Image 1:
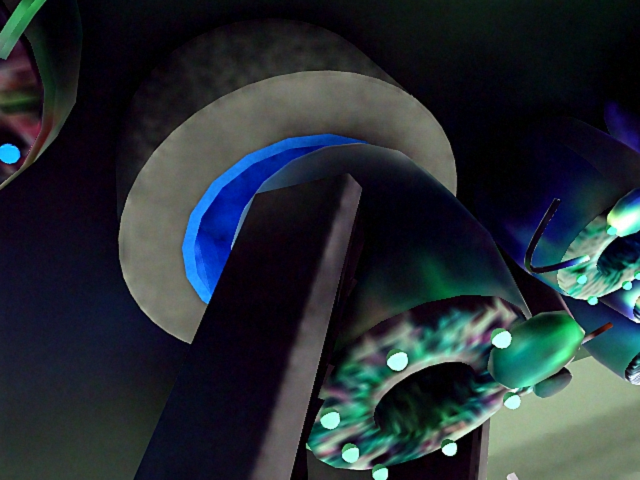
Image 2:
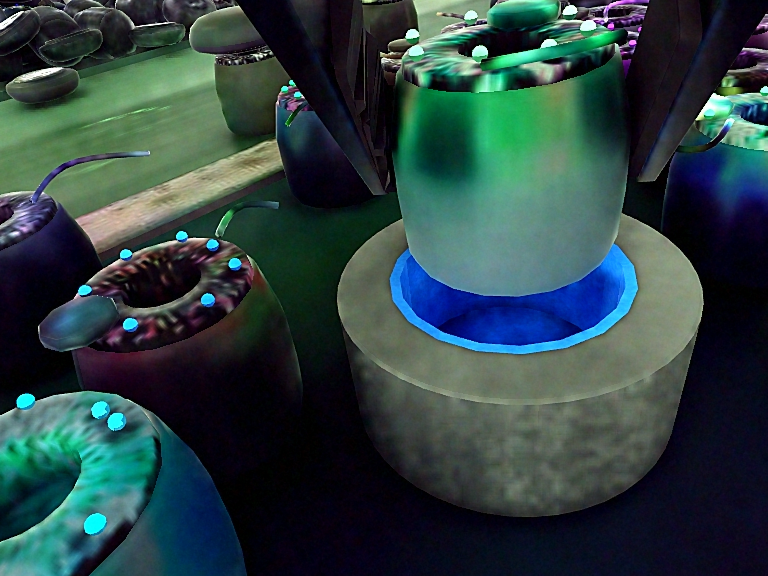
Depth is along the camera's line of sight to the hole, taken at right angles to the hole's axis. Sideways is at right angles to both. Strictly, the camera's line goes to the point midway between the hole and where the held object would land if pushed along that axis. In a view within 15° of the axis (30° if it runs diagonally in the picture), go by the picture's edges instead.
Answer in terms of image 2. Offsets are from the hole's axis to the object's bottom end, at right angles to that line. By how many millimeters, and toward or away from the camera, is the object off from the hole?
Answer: 7.8 mm away from the camera.
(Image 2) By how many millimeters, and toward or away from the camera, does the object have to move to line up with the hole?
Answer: 7.8 mm toward the camera.
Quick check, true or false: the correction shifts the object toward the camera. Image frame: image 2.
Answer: True
